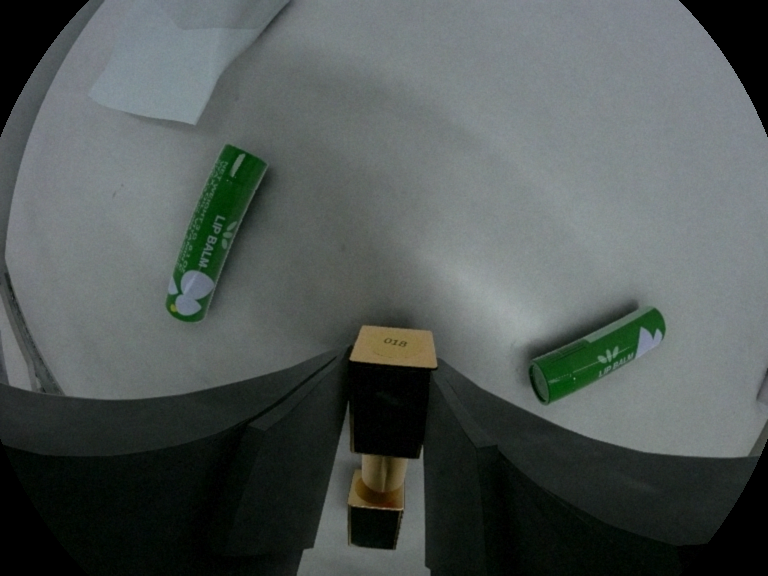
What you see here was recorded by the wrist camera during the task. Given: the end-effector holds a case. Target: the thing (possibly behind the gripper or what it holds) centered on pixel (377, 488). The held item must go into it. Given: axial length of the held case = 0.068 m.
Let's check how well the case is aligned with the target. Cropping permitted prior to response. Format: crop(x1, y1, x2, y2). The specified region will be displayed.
crop(310, 320, 500, 510)
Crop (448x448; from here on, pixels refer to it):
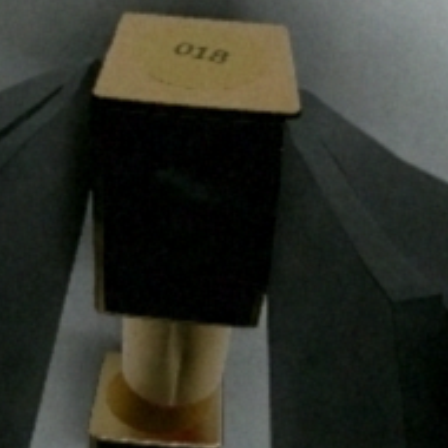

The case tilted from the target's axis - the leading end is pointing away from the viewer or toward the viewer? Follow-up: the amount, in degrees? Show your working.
If it were straight, the case would be seen about 44° from end-on
It's seen about 34° from end-on
Its rear end leans 44 - 34 = 10° toward the viewer, so its leading end points away from the viewer
Final answer: 10 degrees away
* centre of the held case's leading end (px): (171, 382)
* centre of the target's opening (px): (159, 396)
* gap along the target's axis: 4.5 mm
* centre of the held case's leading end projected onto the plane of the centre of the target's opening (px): (169, 398)
